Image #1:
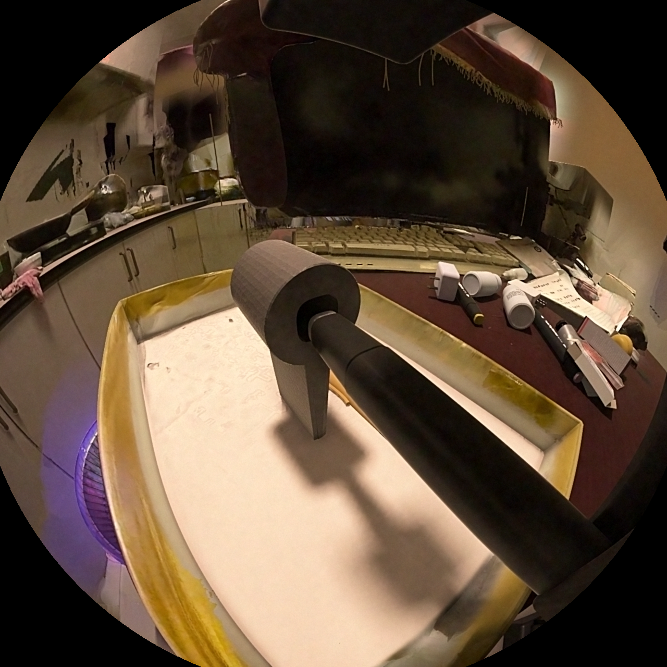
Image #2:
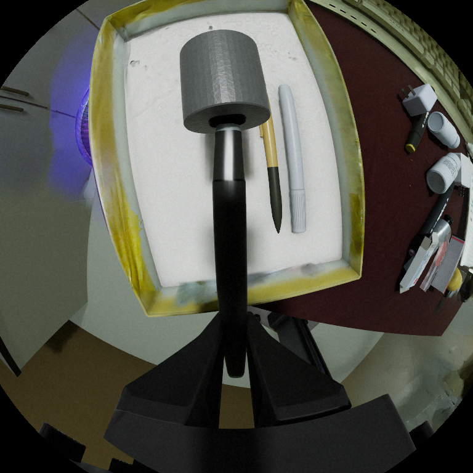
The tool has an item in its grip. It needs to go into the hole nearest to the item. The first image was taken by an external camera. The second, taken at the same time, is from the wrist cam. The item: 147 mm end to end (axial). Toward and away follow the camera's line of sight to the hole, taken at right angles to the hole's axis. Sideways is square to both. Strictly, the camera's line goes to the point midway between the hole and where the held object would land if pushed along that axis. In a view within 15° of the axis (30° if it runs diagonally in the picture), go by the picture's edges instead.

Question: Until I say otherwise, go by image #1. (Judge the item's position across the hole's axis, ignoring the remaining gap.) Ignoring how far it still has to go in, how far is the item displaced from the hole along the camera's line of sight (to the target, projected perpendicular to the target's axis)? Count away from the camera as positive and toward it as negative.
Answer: +1.3 mm
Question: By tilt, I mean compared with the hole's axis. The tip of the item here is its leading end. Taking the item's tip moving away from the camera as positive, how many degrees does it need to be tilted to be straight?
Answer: -5°
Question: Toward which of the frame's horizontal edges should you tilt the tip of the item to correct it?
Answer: Toward the bottom edge
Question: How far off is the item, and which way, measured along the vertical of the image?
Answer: 1.0 mm toward the bottom
